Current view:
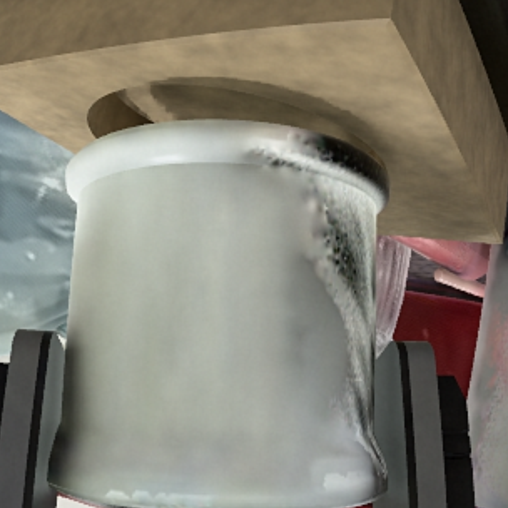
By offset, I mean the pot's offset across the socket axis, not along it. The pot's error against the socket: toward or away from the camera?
Toward
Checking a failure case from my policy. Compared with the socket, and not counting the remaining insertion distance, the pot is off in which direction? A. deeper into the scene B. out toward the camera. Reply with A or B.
B
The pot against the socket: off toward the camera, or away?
toward the camera
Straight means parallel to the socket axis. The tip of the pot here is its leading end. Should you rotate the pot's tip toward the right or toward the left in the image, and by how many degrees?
Toward the right, 10°
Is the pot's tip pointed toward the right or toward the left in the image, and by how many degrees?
Toward the left, 10°
